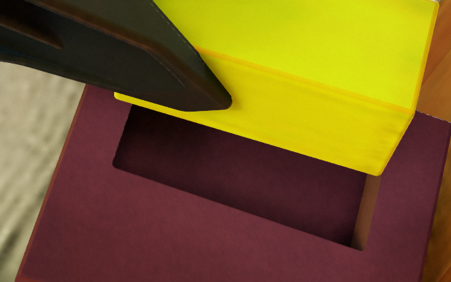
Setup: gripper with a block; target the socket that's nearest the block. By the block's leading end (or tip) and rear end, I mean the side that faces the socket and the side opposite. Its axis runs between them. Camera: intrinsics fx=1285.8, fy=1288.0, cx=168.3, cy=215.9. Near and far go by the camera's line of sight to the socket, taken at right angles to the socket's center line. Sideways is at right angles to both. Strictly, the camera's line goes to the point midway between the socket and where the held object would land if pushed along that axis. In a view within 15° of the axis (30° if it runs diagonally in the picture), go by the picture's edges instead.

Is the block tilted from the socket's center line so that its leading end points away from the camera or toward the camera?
away
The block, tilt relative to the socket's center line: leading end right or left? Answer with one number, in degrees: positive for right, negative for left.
4
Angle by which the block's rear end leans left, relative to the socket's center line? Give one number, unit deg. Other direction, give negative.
4
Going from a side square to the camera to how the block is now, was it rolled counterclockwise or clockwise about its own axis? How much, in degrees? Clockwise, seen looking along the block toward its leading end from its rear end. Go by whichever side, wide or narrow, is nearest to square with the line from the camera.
counterclockwise, 1 degree
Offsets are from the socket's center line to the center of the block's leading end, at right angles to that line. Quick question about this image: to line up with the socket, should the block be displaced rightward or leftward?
It should be displaced rightward.
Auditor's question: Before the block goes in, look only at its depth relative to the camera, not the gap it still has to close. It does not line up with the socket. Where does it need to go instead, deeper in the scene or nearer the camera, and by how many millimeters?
Deeper in the scene, 3.7 mm
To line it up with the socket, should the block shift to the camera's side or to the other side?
the other side
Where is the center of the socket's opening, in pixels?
[254, 151]
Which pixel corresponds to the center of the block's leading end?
[261, 84]
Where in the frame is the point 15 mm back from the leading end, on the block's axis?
[273, 48]
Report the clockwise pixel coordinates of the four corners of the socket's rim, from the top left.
[148, 54], [390, 137], [364, 252], [110, 166]
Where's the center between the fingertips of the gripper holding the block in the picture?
[225, 48]
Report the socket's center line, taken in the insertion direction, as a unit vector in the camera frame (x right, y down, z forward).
[-0.18, 0.40, 0.90]
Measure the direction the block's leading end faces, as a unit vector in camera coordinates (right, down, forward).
[-0.10, 0.41, 0.91]
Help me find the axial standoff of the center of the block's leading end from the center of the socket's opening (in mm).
33.3 mm
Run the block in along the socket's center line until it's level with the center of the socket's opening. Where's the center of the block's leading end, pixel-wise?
[227, 152]
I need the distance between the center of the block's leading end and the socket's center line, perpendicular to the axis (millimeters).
6.8 mm
